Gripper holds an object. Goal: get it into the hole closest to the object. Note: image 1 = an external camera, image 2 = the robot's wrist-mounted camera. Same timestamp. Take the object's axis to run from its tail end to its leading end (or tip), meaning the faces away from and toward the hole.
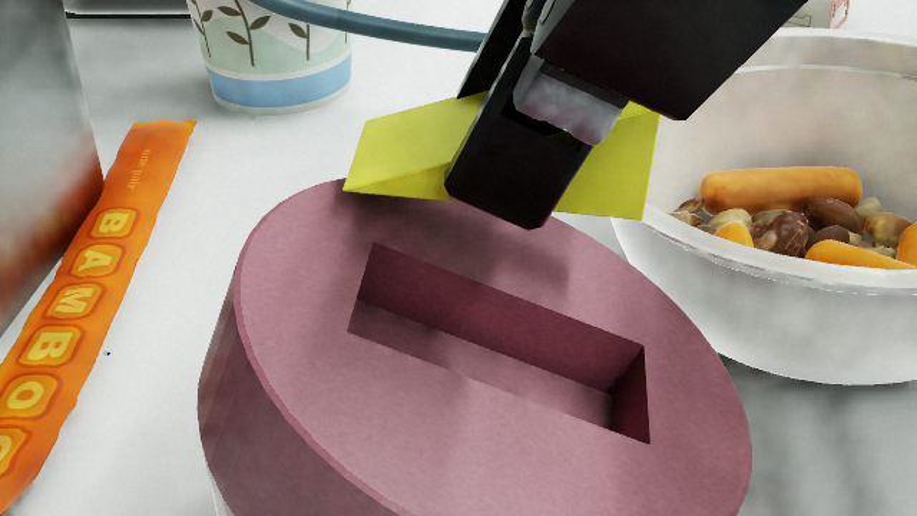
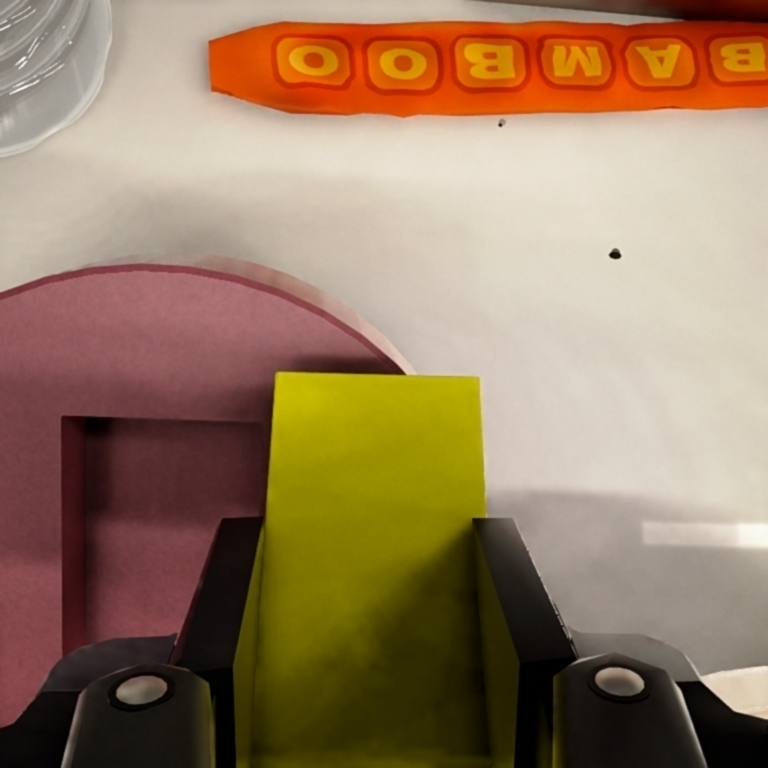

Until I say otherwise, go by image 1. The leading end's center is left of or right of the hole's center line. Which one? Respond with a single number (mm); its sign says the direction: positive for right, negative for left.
-17.5
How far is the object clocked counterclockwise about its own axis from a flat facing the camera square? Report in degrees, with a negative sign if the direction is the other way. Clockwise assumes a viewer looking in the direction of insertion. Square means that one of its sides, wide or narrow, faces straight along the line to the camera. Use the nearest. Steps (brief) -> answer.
Across its leading end, its midline runs from (354, 155) to (639, 183)
Square to the camera, that would run from (353, 157) to (639, 181)
So it's rolled about 1° clockwise
Answer: -1
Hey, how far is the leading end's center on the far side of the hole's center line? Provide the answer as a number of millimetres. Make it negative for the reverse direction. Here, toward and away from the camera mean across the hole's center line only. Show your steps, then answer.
Image 1: leading end at (496, 169), hole at (506, 339)
Image 2: leading end at (372, 585), hole at (159, 604)
Let g be the gap along the axis, d the offset away from image 1's camera, and s the offset to the right in image 1
s ≈ -17.5 mm
In image 1 it looks 30.7 mm out along the axis: 0.81 g + 0.58 d + 0.03 s = 30.7
In image 2 it looks 27.0 mm across the axis (right is positive): 0.99 d + 0.15 s = 27.0
Solving: g = 17.1 mm, d = 29.9 mm
Answer: 29.9
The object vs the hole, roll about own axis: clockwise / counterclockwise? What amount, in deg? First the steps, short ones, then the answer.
Across its leading end, its midline runs from (354, 155) to (639, 183)
Matched to the hole, that would run from (354, 154) to (639, 184)
So it's rolled about 1° counterclockwise
Answer: Counterclockwise, 1°
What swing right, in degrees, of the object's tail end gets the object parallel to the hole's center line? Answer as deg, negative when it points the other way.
17
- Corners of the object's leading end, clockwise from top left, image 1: (365, 122), (637, 148), (642, 221), (341, 191)
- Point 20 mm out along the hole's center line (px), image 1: (546, 263)
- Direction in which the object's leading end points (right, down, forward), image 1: [-0.06, 0.82, 0.58]
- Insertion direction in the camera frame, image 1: [-0.36, 0.76, 0.55]
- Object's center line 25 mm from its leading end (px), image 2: (382, 610)
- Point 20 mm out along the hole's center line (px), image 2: (134, 667)
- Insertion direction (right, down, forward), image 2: [-0.07, -0.20, 0.98]
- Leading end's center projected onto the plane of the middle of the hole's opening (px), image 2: (366, 541)
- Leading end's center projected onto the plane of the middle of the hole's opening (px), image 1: (467, 230)
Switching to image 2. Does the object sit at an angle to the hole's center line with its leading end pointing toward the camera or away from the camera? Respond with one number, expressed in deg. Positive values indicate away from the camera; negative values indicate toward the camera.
18
